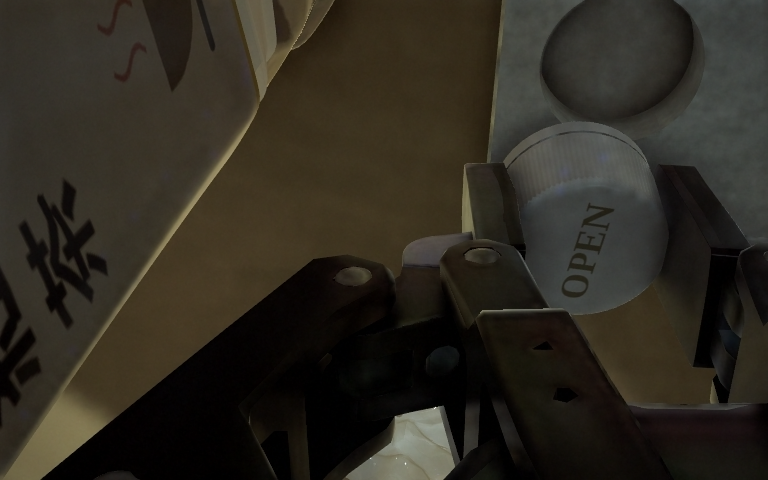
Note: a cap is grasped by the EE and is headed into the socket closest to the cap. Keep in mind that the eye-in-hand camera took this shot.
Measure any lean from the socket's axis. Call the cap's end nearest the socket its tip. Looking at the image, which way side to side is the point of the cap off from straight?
Left

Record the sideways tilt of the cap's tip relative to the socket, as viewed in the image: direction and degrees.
Left, 4°

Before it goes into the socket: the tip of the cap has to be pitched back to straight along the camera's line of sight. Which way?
Away from the lens

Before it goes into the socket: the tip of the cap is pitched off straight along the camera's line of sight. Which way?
Toward the lens

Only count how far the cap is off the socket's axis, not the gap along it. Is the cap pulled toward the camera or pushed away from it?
pushed

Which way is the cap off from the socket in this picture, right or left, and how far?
Left, 14 mm

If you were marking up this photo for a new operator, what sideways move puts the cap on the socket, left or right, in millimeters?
Right, 14 mm

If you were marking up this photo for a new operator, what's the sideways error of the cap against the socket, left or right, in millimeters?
Left, 14 mm
